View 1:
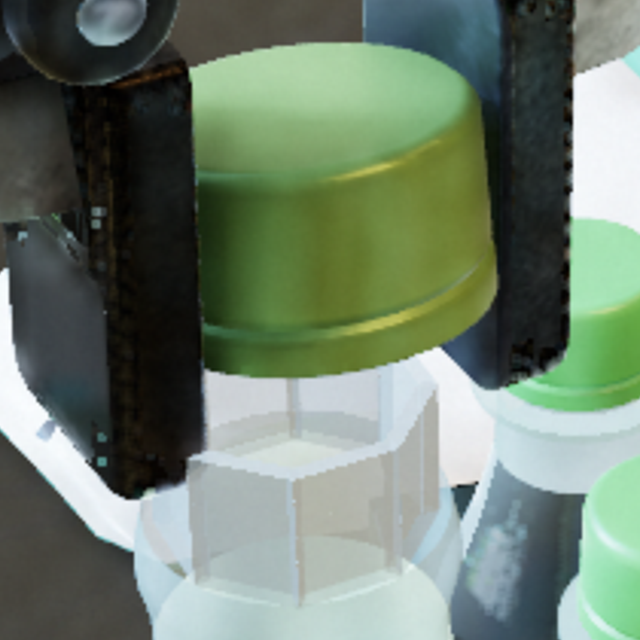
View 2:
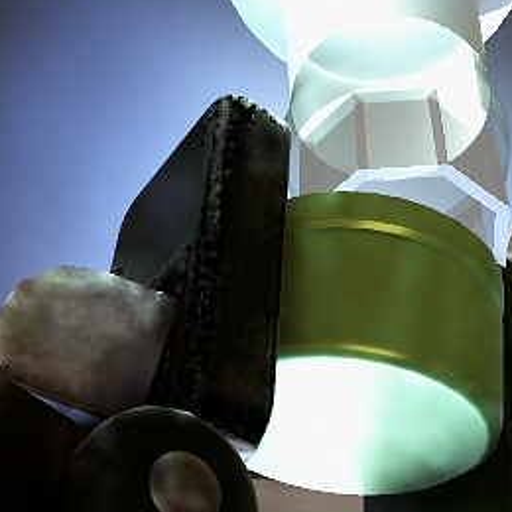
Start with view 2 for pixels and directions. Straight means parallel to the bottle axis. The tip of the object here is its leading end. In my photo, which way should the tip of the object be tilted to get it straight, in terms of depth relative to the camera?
Away from the camera
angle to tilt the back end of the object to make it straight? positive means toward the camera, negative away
+7.2°
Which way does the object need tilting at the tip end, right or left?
Left
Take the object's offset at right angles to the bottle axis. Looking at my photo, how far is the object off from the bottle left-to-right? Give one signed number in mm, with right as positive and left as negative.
-5 mm
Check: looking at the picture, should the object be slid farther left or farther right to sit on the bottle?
Farther right
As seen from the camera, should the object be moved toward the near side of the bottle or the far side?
far
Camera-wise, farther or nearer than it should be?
Nearer
